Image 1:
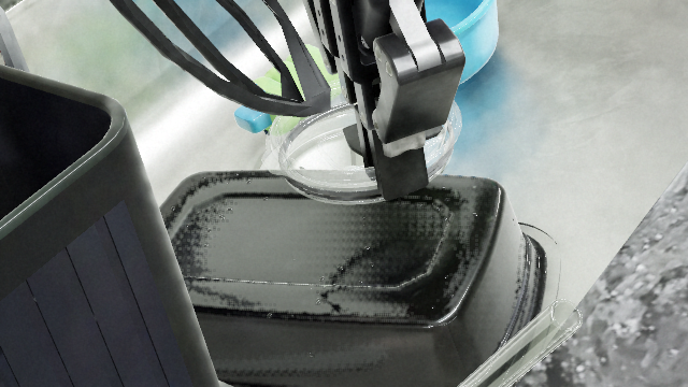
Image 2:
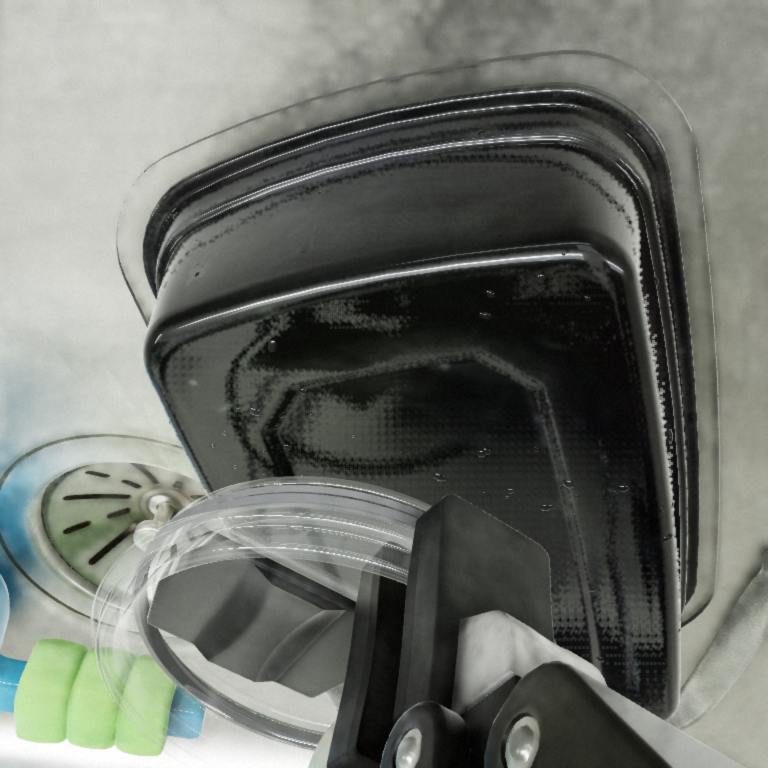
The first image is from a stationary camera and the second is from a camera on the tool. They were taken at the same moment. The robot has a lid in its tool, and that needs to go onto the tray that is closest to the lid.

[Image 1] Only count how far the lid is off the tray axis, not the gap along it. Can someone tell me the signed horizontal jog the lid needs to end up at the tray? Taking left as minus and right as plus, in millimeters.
-39.1 mm
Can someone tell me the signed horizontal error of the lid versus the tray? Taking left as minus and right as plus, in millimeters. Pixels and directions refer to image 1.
+39.1 mm
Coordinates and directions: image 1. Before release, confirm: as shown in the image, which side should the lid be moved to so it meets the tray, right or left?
Left
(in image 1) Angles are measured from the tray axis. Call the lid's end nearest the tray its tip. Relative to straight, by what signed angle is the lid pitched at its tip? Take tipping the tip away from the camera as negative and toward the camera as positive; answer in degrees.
+2°
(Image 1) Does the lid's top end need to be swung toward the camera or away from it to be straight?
The top end needs to be swung toward the camera.
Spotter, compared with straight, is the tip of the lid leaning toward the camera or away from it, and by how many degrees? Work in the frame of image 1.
Toward the camera, 2°
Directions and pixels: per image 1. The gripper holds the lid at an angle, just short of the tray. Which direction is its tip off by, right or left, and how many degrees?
Left, 4 degrees
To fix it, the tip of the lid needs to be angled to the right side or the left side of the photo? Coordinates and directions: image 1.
It needs to be angled to the right side.
